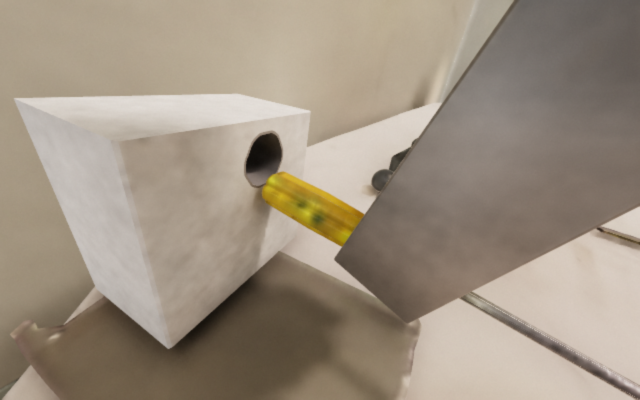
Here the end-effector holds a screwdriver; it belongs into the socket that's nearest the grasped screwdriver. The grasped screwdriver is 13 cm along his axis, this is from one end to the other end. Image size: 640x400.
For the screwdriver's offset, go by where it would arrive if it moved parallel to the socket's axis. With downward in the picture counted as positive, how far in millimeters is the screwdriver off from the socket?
+7.1 mm

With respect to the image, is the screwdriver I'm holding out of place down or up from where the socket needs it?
down

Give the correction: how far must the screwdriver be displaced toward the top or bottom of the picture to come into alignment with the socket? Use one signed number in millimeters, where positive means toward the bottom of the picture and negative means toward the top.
-7.1 mm

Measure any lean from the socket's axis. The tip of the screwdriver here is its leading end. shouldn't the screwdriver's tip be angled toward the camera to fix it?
yes

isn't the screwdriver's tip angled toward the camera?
no

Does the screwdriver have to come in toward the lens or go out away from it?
in

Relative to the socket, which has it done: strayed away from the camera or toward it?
away

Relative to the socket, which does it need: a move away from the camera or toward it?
toward

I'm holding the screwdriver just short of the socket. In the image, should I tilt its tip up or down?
Down
